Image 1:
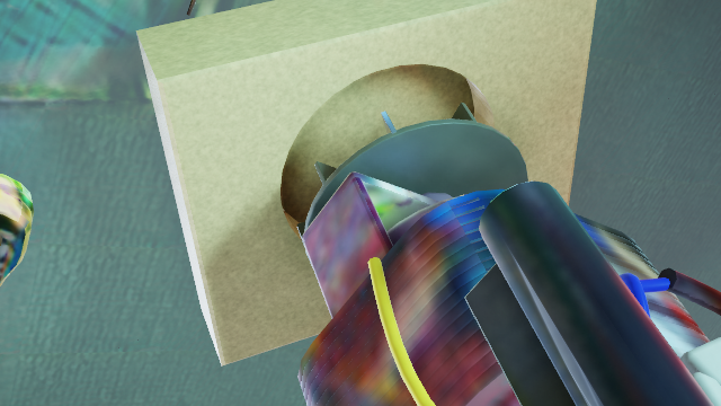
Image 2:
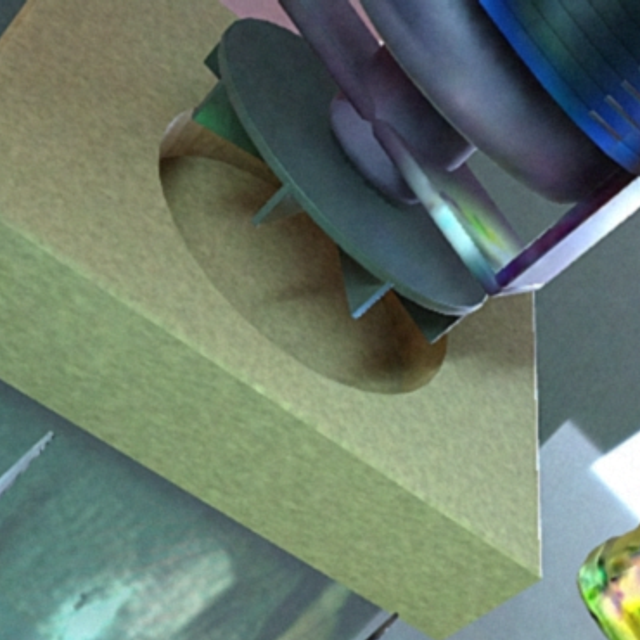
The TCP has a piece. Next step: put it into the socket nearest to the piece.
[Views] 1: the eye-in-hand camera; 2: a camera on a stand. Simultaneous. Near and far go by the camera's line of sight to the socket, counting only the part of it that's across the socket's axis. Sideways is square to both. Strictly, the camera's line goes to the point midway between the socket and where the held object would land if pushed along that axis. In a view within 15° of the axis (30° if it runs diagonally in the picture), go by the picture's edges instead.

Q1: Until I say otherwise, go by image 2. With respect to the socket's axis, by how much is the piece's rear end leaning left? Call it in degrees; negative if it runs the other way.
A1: -3
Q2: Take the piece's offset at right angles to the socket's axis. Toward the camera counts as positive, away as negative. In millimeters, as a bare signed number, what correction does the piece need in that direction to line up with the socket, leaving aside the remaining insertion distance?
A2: 4.6
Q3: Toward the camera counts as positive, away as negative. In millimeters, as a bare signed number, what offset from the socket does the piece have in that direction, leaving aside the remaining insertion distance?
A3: -4.6
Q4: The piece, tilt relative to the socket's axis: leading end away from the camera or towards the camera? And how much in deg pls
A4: 6 degrees towards
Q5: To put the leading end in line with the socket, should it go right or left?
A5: right
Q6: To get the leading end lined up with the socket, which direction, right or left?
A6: right
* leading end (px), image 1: (407, 194)
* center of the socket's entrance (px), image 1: (391, 169)
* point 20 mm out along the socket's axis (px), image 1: (421, 209)
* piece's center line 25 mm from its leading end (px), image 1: (439, 256)
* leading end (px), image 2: (330, 200)
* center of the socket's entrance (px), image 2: (313, 245)
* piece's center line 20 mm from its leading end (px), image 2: (407, 121)
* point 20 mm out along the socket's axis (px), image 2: (383, 169)
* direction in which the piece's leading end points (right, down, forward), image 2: [-0.65, 0.50, 0.57]
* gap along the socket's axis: 6.5 mm
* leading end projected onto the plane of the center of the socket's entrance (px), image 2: (309, 223)
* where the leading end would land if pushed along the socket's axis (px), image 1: (398, 182)
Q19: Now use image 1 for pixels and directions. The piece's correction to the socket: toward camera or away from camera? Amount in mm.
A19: Toward camera, 5.7 mm.
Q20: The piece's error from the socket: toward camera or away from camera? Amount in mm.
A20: Away from camera, 5.7 mm.
